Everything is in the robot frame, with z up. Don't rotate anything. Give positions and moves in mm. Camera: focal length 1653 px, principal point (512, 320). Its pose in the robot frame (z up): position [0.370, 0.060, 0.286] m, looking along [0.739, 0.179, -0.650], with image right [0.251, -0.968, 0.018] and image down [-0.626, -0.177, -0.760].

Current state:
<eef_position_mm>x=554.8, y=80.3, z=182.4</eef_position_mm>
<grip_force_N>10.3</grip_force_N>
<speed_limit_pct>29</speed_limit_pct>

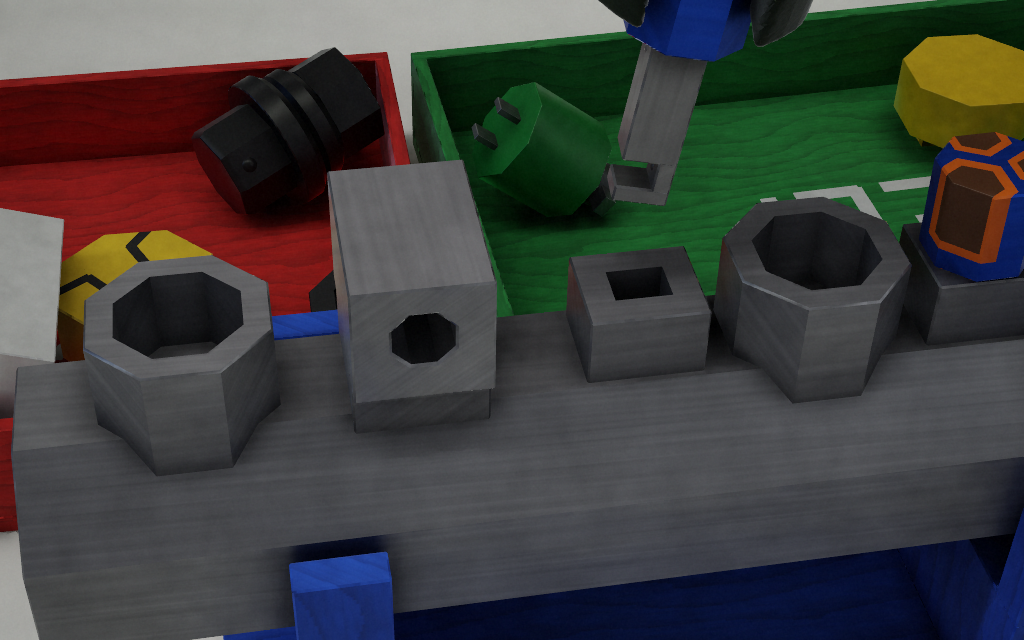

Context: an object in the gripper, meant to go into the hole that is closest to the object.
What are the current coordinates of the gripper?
x=554.8, y=80.3, z=182.4

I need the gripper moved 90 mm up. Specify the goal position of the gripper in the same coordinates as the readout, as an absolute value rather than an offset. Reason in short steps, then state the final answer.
Now at x=554.8, y=80.3, z=182.4
Move by x=0.0, y=0.0, z=90.0
x: 554.8 + 0.0 = 554.8
y: 80.3 + 0.0 = 80.3
z: 182.4 + 90.0 = 272.4
Final answer: x=554.8, y=80.3, z=272.4
